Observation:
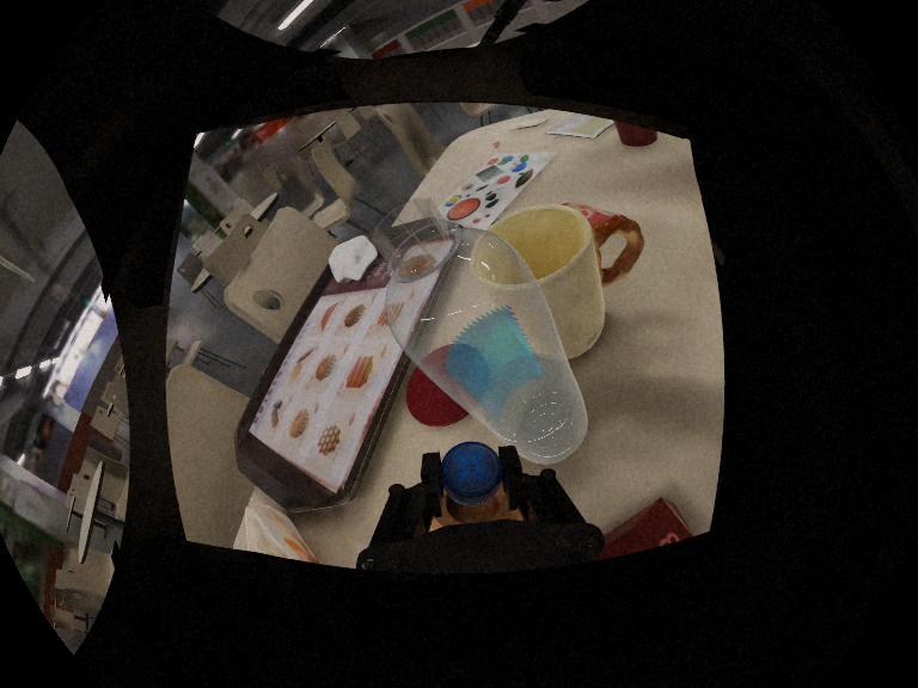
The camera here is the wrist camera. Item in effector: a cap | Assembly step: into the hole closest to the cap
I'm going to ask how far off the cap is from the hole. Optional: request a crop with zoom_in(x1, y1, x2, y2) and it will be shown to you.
zoom_in(410, 420, 540, 550)
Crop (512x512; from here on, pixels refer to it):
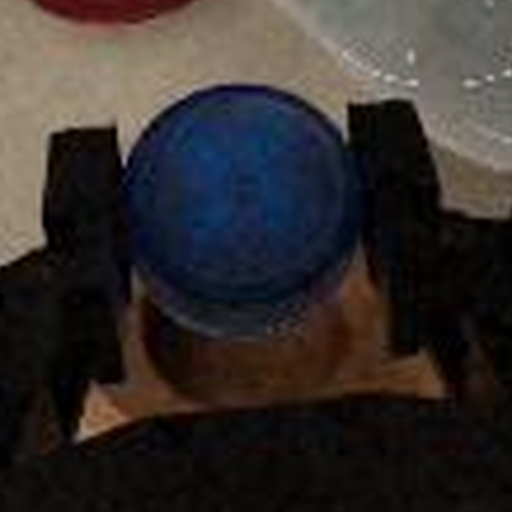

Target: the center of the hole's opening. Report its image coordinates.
(246, 317)

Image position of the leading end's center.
(242, 231)

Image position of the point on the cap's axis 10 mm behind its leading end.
(241, 205)

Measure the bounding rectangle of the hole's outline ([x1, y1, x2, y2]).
[139, 224, 353, 416]

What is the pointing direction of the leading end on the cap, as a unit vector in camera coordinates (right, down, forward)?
[0.05, 0.68, 0.74]

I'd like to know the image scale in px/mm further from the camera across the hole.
5.9

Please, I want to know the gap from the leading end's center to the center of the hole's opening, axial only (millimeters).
25.1

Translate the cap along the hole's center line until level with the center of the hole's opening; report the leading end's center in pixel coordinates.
(244, 304)

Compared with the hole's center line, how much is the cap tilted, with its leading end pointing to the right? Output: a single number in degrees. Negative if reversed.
0

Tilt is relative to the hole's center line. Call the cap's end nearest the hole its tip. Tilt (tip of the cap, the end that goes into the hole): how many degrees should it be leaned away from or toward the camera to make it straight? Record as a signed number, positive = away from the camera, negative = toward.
-7°

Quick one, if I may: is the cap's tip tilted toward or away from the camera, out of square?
Away
